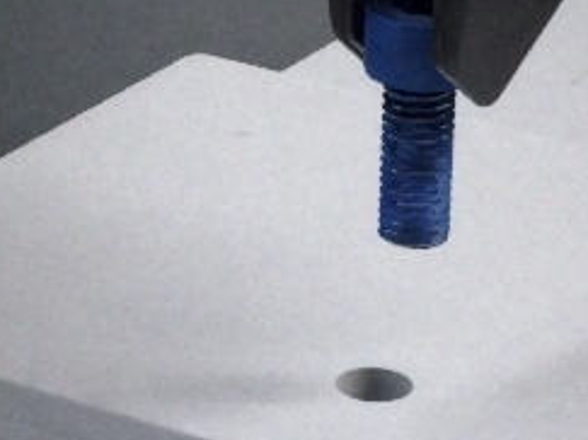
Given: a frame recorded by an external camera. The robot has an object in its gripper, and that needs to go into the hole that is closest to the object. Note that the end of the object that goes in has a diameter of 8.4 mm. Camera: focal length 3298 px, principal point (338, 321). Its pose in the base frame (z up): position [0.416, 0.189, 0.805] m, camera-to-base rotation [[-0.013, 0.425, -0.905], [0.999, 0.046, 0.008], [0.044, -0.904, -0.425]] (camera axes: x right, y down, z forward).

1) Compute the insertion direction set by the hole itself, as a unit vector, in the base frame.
[0.00, 0.00, -1.00]
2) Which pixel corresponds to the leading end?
(413, 235)
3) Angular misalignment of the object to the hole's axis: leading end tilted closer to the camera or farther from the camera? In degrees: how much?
farther, 1 degree
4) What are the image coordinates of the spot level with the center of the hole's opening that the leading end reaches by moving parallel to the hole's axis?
(404, 386)
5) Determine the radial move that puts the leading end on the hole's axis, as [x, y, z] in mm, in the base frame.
[-0.4, -3.5, 0.0]
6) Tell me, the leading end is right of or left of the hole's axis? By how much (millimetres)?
right, 3.5 mm
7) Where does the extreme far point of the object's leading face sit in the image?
(414, 220)
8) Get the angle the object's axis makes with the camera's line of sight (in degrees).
65 degrees
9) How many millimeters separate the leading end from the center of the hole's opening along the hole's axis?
19.3 mm
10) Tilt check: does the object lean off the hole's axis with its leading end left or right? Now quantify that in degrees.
0 degrees
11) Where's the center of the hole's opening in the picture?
(374, 383)
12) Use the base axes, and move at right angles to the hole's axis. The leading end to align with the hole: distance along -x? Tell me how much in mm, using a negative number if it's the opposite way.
0.4
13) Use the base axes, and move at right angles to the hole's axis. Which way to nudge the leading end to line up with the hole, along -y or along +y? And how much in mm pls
-y, 3.5 mm
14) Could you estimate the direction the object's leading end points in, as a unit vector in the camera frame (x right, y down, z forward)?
[-0.04, 0.90, 0.44]
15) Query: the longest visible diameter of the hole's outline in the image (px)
77 px
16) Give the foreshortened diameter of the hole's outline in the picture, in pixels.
34 px
